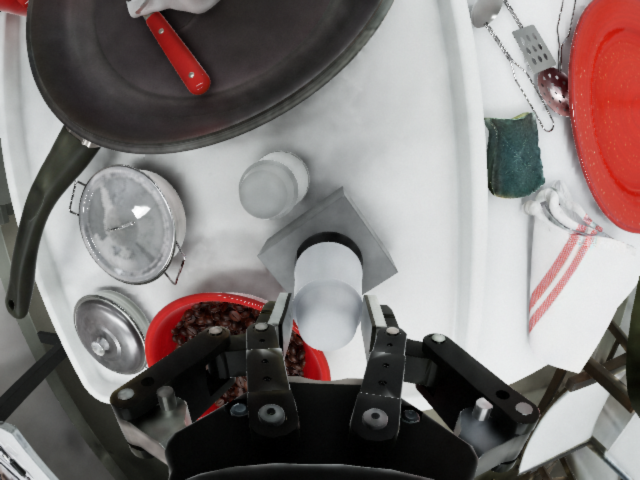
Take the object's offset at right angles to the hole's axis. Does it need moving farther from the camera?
No.
